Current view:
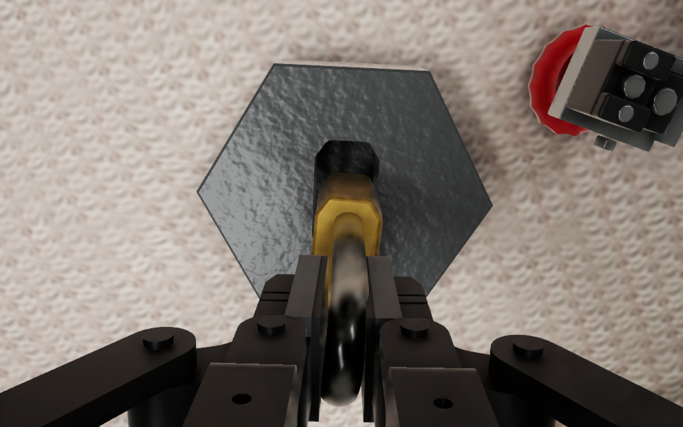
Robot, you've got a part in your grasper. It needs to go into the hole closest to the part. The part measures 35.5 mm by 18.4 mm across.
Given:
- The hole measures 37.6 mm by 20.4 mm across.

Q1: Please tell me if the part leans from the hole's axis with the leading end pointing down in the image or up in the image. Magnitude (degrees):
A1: up, 1°
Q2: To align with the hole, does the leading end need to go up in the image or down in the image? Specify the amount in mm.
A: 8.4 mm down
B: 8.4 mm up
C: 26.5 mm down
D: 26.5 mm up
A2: B
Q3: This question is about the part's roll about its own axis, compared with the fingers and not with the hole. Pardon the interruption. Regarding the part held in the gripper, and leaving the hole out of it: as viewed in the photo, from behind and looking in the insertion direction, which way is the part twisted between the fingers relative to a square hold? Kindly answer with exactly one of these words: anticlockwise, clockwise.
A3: clockwise
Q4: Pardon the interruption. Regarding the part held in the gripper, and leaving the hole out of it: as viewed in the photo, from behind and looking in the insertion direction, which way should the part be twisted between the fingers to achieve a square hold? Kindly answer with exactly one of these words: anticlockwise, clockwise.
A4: anticlockwise
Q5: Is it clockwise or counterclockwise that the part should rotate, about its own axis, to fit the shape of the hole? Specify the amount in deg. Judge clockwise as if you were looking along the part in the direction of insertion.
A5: counterclockwise, 3°
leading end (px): x=344, y=226
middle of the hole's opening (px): x=345, y=199
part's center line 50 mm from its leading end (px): x=344, y=287
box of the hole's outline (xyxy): [312, 140, 378, 255]
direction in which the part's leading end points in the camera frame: [0.00, -0.28, 0.96]
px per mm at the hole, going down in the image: 3.0
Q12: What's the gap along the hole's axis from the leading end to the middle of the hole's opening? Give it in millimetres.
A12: Unclear when looking along the axis: probably 0 to 10 mm. A side view would help.
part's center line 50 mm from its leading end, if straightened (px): x=345, y=282
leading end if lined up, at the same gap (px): x=345, y=200
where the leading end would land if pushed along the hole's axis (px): x=344, y=224
